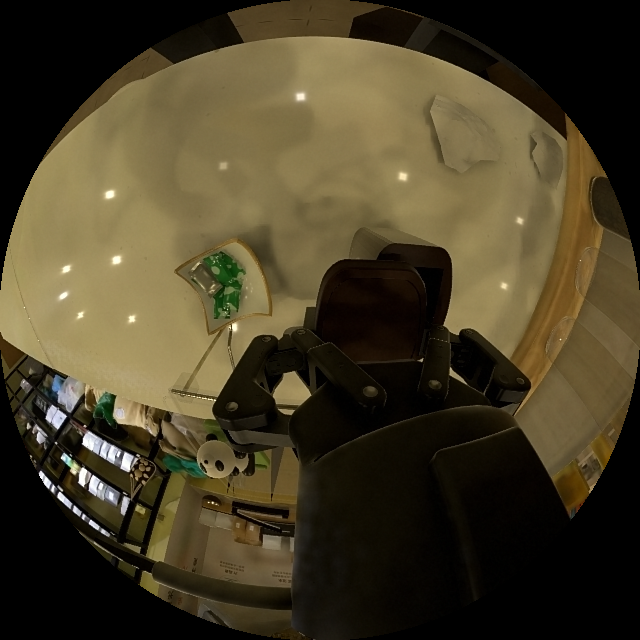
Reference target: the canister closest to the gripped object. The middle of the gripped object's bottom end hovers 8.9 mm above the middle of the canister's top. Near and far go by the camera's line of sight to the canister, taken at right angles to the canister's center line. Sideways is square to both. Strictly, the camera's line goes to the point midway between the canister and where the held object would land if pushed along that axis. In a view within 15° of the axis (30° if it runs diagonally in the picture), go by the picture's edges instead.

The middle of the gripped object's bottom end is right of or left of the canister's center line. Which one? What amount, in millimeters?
left, 32 mm
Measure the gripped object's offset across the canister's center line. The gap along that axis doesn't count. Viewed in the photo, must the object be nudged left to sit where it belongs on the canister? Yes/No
No
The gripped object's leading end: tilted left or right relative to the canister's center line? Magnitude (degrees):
right, 1°
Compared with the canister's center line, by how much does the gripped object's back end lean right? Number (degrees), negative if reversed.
-1
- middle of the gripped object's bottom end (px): [368, 333]
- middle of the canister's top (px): [409, 310]
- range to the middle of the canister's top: 15.7 cm
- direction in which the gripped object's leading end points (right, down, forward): [0.01, -0.49, 0.87]
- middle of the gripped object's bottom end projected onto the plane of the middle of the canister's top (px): [365, 326]
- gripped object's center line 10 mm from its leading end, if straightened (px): [370, 341]
